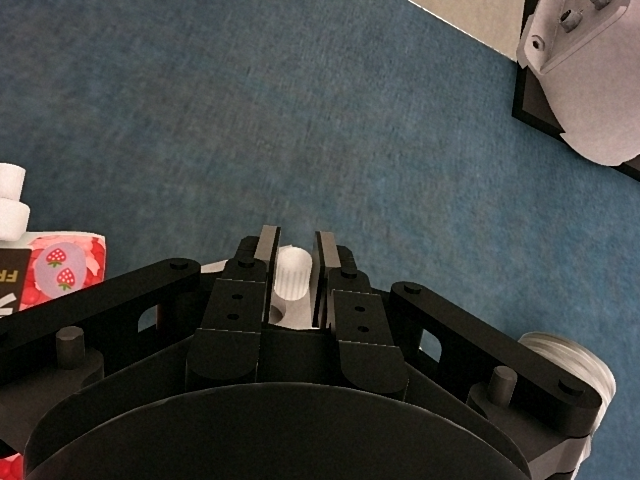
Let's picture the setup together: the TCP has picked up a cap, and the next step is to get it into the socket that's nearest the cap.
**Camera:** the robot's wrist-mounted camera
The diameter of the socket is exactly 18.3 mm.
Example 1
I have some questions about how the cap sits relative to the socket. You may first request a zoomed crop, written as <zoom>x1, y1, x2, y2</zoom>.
<zoom>200, 240, 350, 390</zoom>
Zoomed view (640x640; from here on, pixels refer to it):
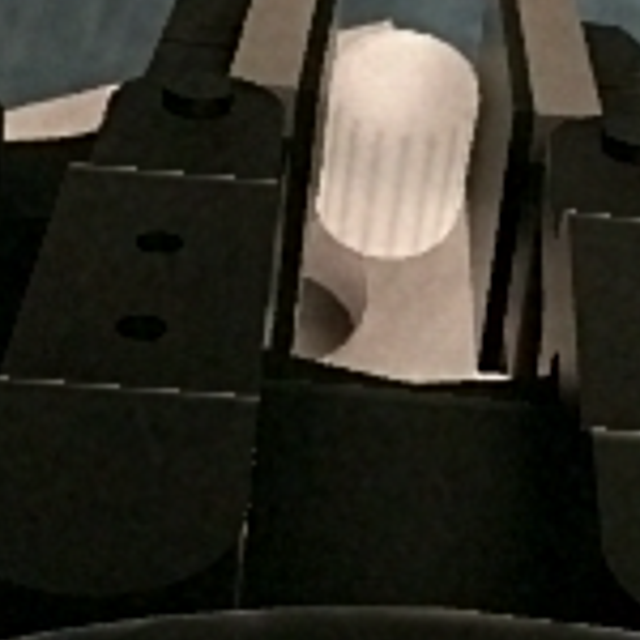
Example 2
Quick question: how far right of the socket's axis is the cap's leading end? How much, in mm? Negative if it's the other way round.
9.3
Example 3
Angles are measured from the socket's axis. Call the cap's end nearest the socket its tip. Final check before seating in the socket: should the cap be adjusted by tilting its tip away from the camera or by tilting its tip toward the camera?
It should be adjusted by tilting its tip 7° away from the camera.
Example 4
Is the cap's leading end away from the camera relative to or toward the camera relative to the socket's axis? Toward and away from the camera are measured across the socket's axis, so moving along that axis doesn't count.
Toward
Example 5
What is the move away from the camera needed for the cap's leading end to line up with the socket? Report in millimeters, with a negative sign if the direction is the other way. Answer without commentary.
1.3
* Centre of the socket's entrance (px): (278, 289)
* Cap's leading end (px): (385, 209)
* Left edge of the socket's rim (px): (187, 276)
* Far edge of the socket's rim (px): (290, 214)
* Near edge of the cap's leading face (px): (378, 265)
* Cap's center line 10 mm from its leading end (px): (396, 139)
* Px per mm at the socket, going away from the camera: 8.4
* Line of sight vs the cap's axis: 41°
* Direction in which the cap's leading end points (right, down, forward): [-0.14, 0.72, 0.68]
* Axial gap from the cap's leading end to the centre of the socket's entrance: 19.0 mm
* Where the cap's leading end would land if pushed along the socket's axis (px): (366, 312)
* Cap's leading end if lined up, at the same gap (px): (290, 184)
